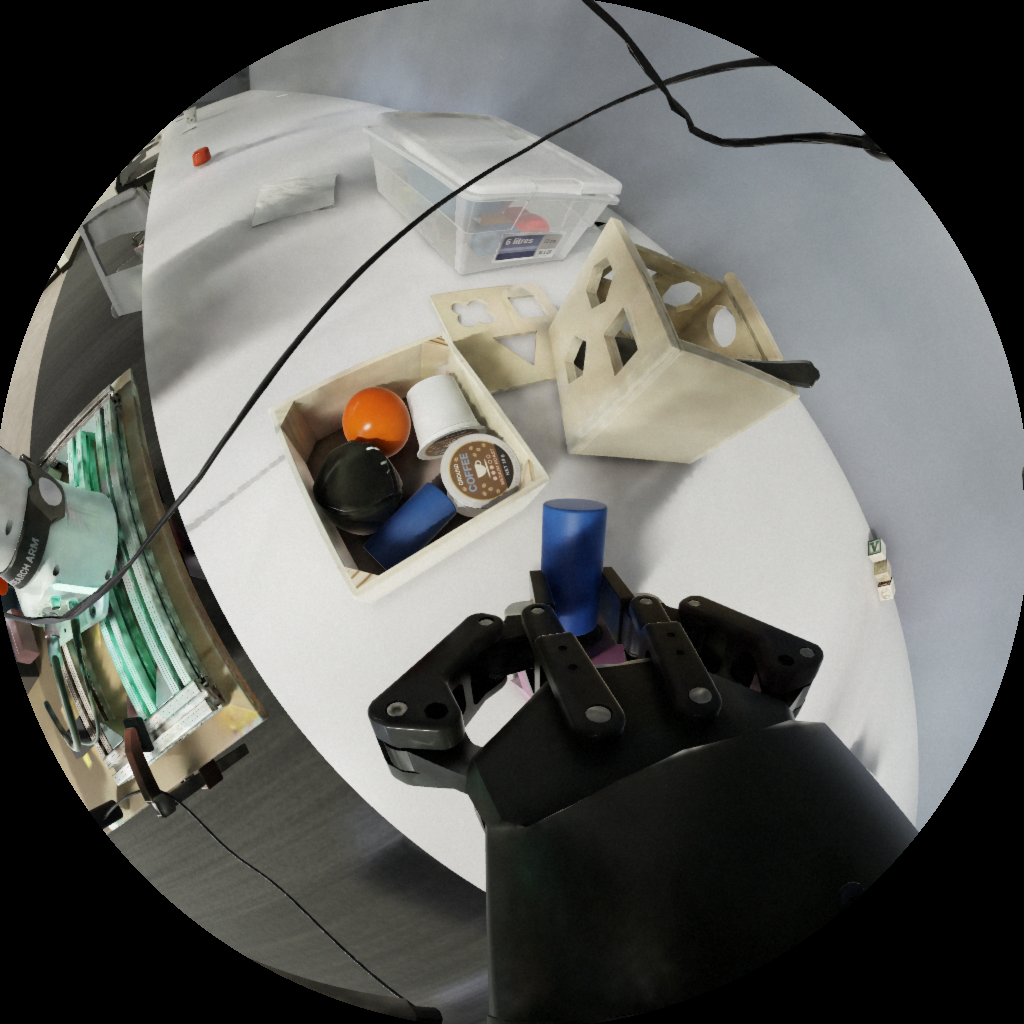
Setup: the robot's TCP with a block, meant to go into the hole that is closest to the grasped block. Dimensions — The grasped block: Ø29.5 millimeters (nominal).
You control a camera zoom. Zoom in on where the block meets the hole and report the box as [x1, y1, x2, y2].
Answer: [390, 440, 650, 700]
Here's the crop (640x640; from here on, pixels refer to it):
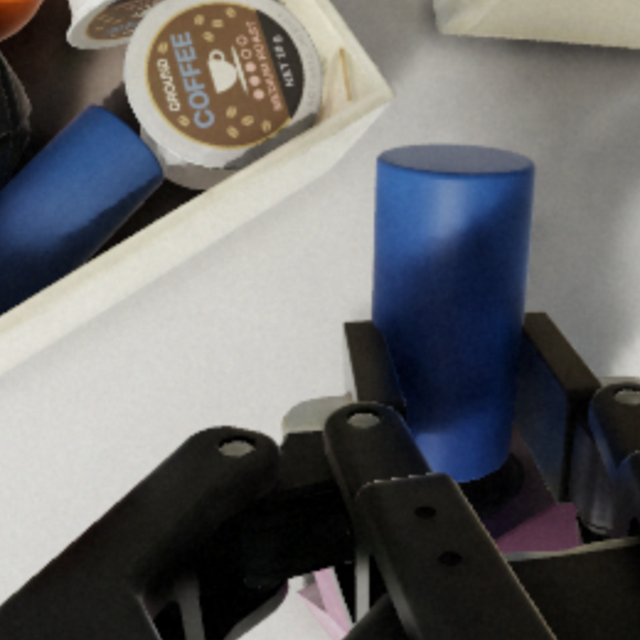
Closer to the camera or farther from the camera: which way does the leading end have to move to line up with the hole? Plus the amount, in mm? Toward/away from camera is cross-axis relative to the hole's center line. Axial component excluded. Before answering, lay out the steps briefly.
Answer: Leading end at (438, 447), hole at (445, 485)
Gap along the axis ≈ 8.3 mm
Pushed straight in, it lands at (445, 480)
Its miss has a component of 4.8 px farther from the camera
Scale that way ≈ 2.52 px/mm
Offset = 4.8 / 2.52 = 1.9 mm
Final answer: 1.9 mm closer
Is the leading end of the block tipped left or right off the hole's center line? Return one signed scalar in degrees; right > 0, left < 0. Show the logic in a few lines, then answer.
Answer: Leading end at (438, 447)
50 mm back along its center line: (454, 210)
If it were straight, that would be at (383, 217)
The difference has a component of 69.7 px right
At about 5.38 px/mm, that's 69.7 / 5.38 = 13.0 mm
Its rear end leans asin(13.0 / 50) = 15° that way, so its leading end points left
Final answer: -15
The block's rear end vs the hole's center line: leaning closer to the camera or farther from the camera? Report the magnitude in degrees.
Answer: 1 degree closer
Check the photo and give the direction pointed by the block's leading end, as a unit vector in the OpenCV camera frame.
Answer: [-0.01, 0.98, 0.22]
